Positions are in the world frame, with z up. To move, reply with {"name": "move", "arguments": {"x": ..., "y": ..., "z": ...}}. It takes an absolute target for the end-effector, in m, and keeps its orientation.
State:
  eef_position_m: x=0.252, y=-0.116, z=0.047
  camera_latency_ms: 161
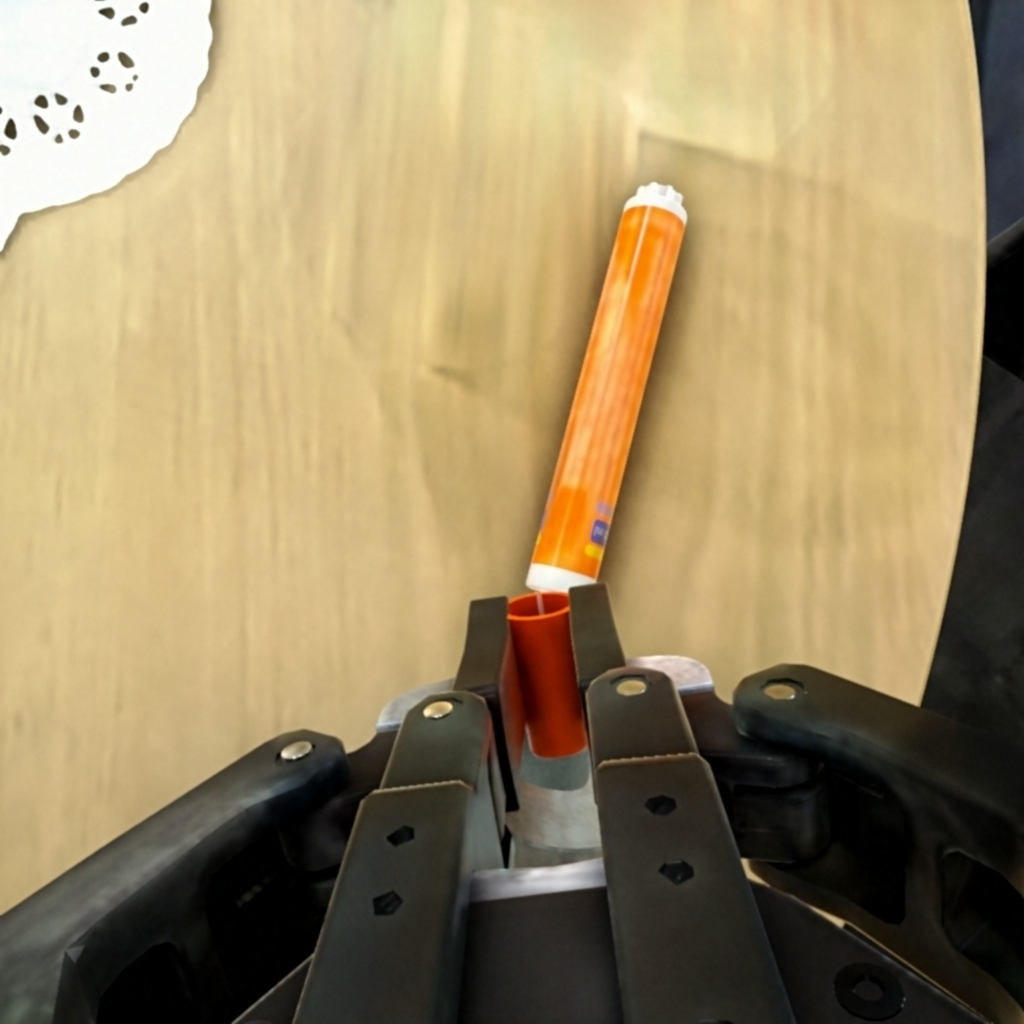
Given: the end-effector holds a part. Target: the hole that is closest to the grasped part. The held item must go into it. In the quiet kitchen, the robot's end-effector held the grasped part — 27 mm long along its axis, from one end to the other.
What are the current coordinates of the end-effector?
x=0.252, y=-0.116, z=0.047
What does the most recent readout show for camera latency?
161 ms
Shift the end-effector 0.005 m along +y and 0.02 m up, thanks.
{"name": "move", "arguments": {"x": 0.252, "y": -0.111, "z": 0.067}}
